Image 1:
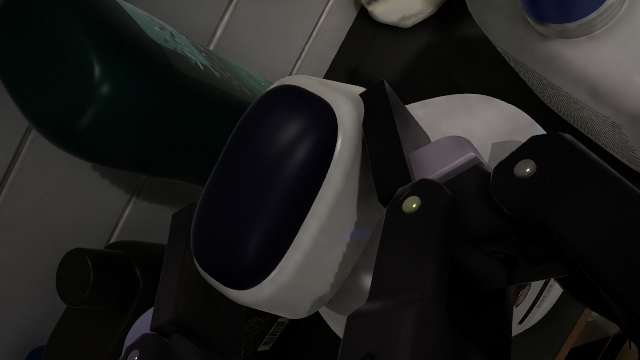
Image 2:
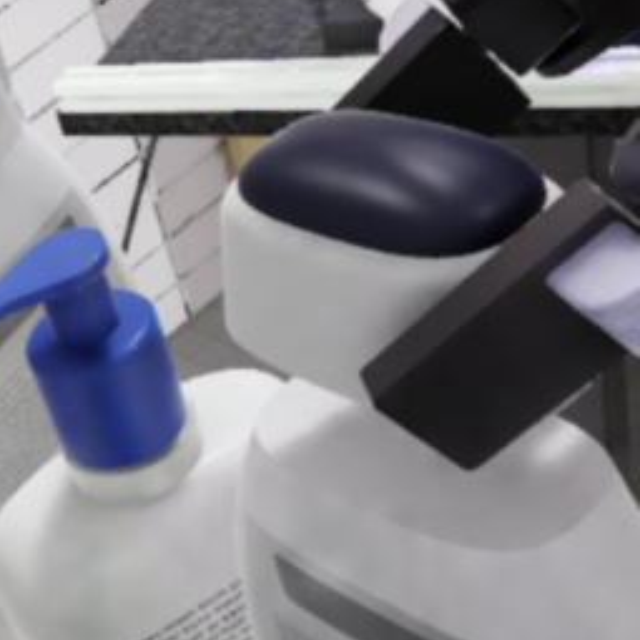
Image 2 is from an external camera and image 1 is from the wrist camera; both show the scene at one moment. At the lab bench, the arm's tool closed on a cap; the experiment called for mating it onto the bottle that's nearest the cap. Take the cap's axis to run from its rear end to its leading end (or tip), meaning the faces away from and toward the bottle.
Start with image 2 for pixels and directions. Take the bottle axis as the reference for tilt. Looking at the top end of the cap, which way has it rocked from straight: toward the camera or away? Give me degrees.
Away from the camera, 2°
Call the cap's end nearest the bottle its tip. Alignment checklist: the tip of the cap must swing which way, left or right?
right
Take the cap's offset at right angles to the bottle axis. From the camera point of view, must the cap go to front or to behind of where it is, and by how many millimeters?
To behind, 2 mm
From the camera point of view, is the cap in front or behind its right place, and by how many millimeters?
In front, 2 mm
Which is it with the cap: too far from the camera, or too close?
Too close to the camera, 2 mm.
